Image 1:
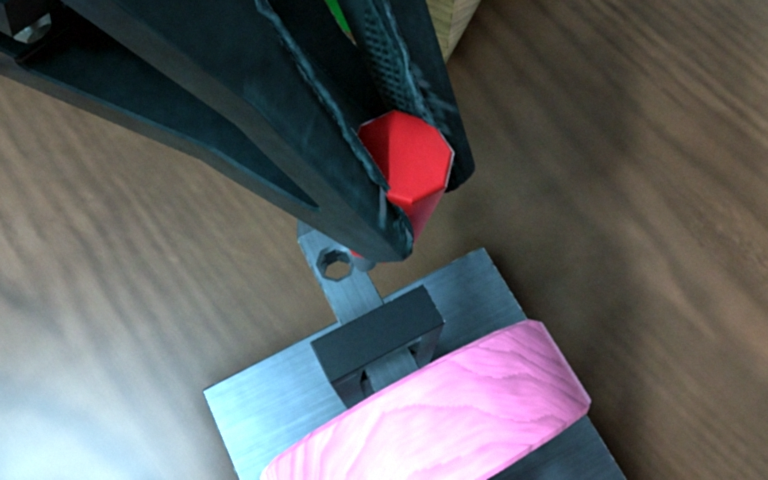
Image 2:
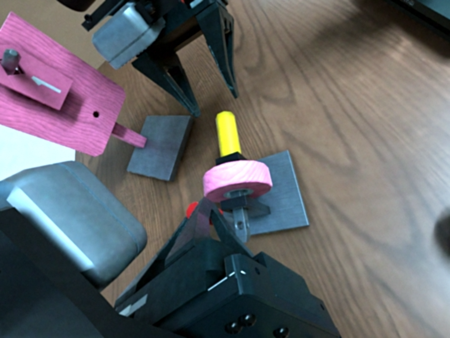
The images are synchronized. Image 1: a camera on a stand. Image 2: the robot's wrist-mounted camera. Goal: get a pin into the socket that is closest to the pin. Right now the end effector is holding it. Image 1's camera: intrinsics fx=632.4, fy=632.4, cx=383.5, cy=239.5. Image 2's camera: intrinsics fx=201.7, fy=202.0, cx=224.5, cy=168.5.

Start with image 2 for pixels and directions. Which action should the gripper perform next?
Tilt the pin's rear end 8° toward the viewer, pivoting on its leading end. Move the pin 0.003 m toward the bottom of the picture and 0.006 m toward the viewer. Then slide it straight in.
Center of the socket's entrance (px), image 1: (336, 262)
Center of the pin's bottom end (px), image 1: (362, 267)
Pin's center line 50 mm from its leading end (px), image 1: (396, 173)
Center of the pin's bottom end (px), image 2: (233, 221)
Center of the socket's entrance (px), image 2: (239, 225)
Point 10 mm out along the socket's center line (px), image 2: (235, 224)
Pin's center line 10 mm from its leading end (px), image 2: (227, 219)
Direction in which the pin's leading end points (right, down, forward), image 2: [0.59, 0.32, 0.74]
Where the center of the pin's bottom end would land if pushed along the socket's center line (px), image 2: (234, 221)
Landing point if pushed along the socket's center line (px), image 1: (362, 270)
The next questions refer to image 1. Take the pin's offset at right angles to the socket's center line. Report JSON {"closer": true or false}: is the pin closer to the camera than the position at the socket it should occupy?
{"closer": true}
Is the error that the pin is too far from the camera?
No
